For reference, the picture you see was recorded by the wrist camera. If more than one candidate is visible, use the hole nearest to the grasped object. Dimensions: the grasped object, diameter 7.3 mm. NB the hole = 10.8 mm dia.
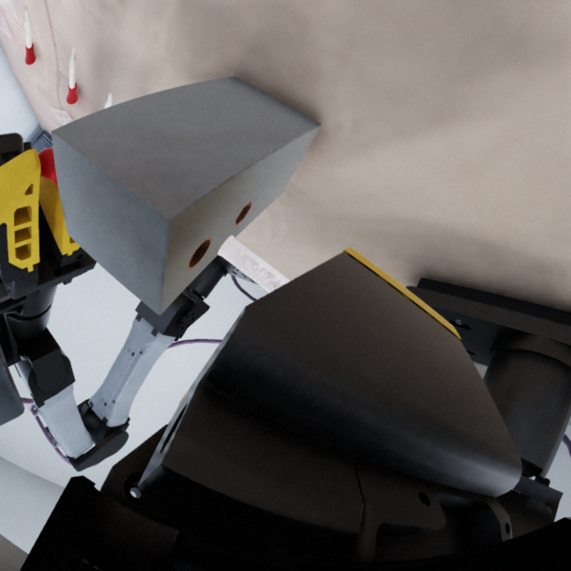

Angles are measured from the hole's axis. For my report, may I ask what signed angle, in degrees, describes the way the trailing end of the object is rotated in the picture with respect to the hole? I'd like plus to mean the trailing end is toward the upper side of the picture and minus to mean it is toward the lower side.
-2°
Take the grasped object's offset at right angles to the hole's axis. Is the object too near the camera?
Yes
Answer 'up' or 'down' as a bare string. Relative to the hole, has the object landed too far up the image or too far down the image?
up
